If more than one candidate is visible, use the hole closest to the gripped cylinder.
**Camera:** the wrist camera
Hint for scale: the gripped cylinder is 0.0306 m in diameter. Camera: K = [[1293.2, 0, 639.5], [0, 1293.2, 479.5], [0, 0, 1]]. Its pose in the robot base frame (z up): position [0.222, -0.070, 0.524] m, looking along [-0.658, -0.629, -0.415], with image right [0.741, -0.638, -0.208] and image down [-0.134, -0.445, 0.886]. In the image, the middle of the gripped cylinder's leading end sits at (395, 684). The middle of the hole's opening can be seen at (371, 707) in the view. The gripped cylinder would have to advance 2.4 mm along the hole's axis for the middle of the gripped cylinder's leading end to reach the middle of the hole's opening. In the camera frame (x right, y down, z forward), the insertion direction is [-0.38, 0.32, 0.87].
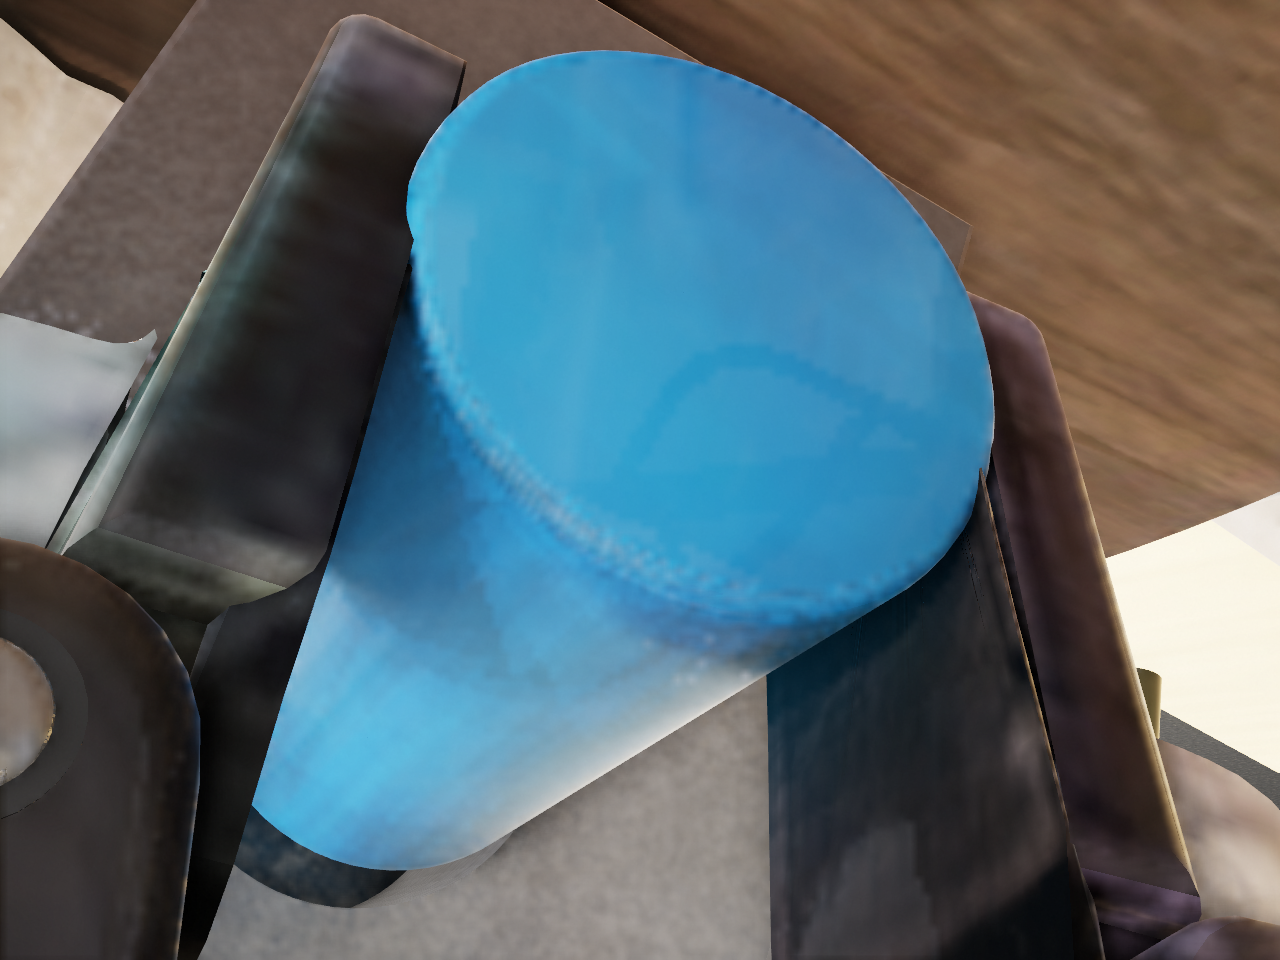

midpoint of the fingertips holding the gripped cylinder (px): (635, 306)
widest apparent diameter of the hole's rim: 390 px
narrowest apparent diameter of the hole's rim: 380 px
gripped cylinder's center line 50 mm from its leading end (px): (651, 397)
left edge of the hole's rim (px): (166, 693)
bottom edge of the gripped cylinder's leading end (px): (389, 874)
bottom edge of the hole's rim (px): (356, 910)
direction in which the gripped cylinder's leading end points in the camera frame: [-0.42, 0.42, 0.80]
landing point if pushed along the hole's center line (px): (389, 689)
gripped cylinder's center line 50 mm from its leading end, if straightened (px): (612, 499)
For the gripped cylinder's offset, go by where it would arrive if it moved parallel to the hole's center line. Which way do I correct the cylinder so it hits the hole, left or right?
left
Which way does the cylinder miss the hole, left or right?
right
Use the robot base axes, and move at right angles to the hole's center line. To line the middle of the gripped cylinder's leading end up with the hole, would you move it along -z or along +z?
+z
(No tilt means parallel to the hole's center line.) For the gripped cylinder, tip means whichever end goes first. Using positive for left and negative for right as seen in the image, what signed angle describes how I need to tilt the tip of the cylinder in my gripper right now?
-3°
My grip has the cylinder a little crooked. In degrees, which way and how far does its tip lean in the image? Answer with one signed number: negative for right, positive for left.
3°
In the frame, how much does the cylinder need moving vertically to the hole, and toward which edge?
1.6 mm, toward the bottom edge
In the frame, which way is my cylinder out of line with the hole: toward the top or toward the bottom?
top
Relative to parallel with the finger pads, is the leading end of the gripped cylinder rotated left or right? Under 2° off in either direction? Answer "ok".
ok
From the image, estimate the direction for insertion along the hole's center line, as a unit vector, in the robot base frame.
[-0.89, -0.45, 0.00]
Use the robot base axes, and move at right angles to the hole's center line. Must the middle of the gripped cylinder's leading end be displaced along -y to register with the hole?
no
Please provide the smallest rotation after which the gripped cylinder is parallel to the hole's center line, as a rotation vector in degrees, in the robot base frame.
[3, -7, 1]
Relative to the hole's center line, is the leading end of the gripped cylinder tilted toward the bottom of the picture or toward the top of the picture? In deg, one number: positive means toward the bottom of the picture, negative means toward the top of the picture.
7
